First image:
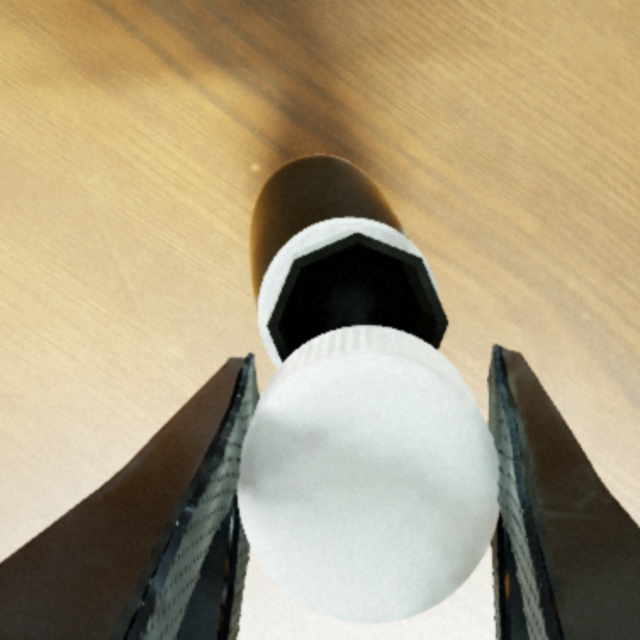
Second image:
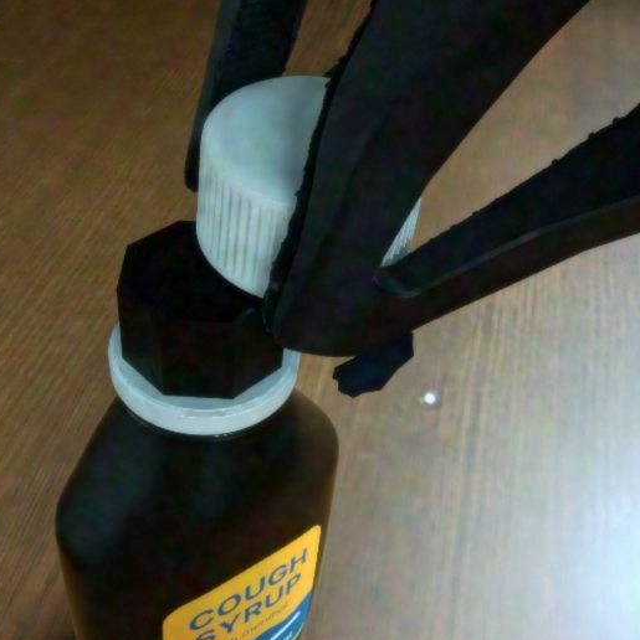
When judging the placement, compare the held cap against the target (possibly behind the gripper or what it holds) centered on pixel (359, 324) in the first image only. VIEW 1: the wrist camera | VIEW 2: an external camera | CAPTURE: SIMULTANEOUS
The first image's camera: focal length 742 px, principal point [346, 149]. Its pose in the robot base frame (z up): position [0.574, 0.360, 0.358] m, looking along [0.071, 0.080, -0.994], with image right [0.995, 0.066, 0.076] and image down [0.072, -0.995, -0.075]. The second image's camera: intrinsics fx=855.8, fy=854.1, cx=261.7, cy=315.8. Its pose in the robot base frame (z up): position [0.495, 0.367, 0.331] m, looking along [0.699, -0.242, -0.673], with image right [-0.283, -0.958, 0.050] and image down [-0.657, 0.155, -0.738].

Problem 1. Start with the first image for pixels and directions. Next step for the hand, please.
Swing the held cap's tail end 5° right, pivoting on its leading end. Shift the held cap 14.9 mm up in the image. Then push it straight on.
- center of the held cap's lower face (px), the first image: [366, 443]
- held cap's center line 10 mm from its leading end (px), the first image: [368, 468]
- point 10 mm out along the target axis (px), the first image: [366, 336]
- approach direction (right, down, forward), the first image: [-0.08, 0.07, 0.99]
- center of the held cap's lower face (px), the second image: [303, 229]
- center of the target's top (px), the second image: [205, 271]
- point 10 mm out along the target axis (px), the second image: [205, 213]
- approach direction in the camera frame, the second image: [-0.05, 0.74, 0.67]
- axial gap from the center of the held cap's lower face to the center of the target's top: 3.7 mm
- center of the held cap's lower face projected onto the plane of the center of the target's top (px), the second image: [301, 249]
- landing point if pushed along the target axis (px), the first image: [364, 434]
